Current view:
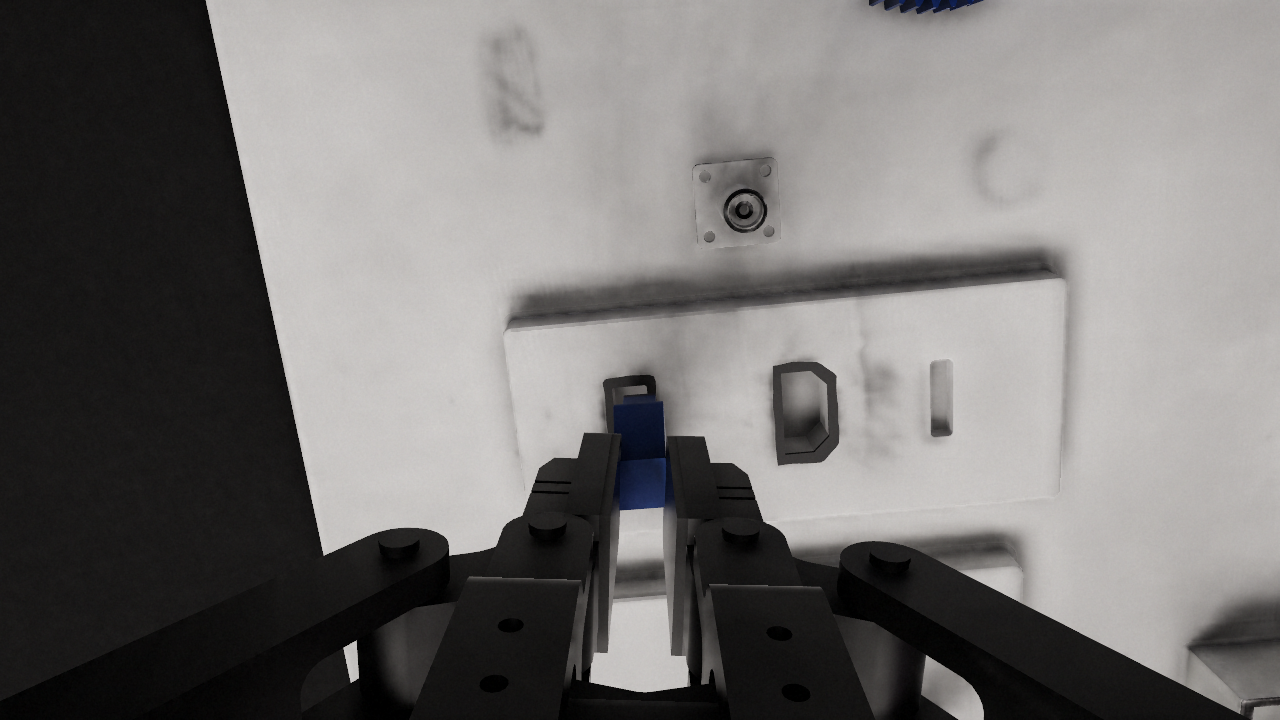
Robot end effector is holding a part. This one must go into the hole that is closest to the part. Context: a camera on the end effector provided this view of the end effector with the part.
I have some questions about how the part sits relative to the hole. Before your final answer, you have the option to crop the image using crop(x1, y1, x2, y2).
crop(570, 350, 730, 510)
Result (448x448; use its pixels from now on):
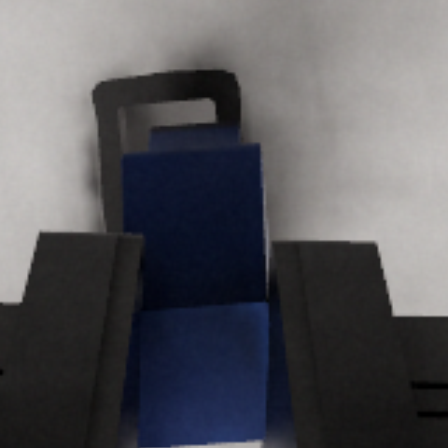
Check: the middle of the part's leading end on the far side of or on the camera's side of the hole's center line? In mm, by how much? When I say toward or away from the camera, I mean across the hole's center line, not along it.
0 mm
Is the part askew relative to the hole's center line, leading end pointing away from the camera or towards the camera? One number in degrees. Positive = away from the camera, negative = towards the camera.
1
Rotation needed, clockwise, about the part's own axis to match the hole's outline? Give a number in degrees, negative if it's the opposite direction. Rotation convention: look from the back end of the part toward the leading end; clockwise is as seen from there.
-1
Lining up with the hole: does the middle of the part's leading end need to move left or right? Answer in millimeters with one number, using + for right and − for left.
-2
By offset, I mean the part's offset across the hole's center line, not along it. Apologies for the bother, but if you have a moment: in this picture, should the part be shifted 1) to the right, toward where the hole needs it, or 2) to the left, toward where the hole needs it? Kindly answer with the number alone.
2
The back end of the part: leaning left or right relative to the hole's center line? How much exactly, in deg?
0°
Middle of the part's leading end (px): (204, 239)
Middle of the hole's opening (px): (177, 221)
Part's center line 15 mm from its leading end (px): (203, 313)
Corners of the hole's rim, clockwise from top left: (114, 105), (215, 96), (238, 334), (140, 343)
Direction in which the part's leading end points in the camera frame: [0.01, -0.26, 0.97]
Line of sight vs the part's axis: 20°
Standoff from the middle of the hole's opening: 4 mm
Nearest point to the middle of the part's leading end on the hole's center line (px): (177, 239)
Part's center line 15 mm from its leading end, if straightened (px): (204, 315)
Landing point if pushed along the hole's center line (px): (204, 222)
